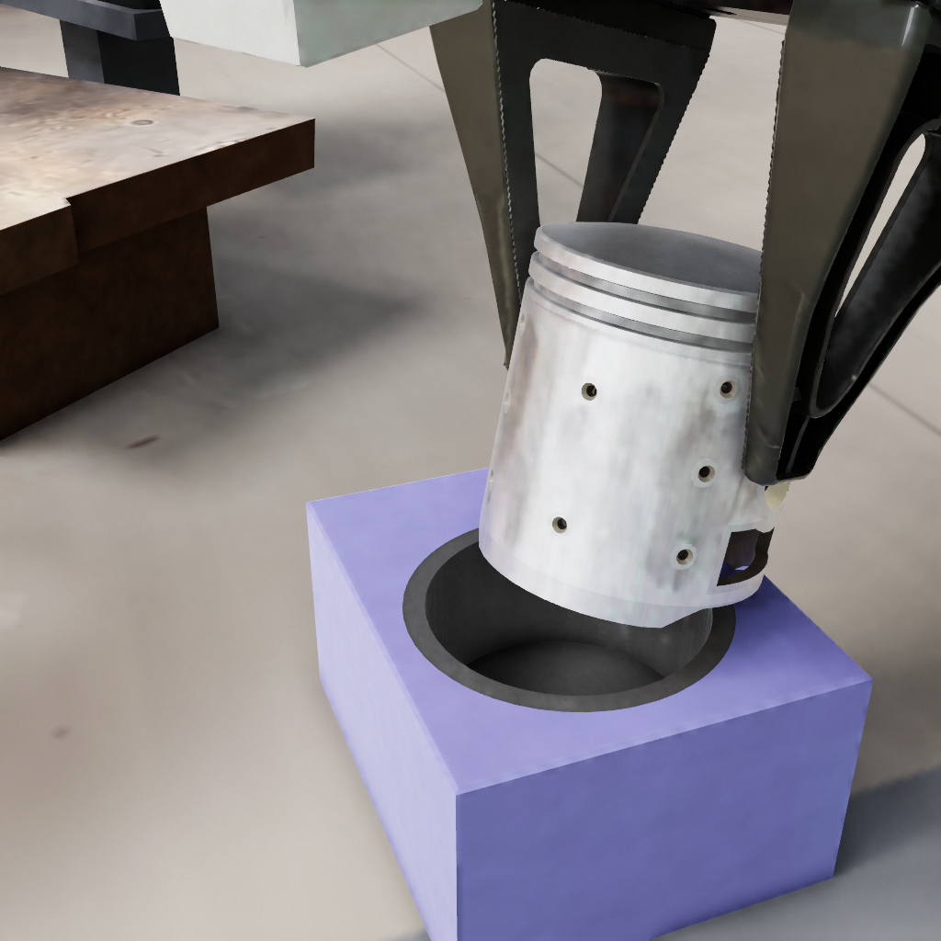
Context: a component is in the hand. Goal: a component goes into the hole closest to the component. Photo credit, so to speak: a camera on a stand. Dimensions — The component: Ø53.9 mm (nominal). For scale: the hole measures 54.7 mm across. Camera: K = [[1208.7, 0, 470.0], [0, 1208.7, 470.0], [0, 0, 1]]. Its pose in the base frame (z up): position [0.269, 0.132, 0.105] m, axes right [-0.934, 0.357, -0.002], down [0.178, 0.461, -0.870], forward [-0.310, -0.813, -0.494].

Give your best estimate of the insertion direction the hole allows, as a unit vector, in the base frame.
[0.00, 0.00, -1.00]

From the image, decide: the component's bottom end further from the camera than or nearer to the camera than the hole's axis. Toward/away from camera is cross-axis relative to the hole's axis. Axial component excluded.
Further

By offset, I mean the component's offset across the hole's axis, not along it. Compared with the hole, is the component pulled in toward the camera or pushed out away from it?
Pushed out

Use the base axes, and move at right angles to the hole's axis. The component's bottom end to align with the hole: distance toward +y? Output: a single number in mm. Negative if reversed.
-0.7

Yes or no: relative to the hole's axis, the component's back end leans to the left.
No

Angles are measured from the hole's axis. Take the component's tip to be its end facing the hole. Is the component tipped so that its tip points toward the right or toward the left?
Its tip points toward the left.

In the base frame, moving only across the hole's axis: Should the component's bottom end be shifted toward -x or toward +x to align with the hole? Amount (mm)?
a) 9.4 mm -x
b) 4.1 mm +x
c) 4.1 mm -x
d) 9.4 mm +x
d

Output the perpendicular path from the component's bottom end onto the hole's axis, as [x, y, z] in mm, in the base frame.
[9.4, -0.7, 0.0]

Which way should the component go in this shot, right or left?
It should go left.

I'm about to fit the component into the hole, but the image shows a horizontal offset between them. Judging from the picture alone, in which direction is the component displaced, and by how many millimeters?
Right, 8.7 mm.

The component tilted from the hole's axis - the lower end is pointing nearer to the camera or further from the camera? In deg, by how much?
Nearer, 10.4 degrees

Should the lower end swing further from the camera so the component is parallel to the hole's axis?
Yes
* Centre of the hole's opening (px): (567, 602)
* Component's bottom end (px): (615, 559)
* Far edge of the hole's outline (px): (574, 526)
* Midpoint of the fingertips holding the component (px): (646, 423)
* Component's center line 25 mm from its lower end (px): (645, 437)
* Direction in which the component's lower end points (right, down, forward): [-0.17, 0.92, 0.34]
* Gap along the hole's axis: 7.9 mm
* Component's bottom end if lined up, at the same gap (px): (569, 568)
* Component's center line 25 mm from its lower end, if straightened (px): (623, 444)
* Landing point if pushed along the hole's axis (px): (613, 593)
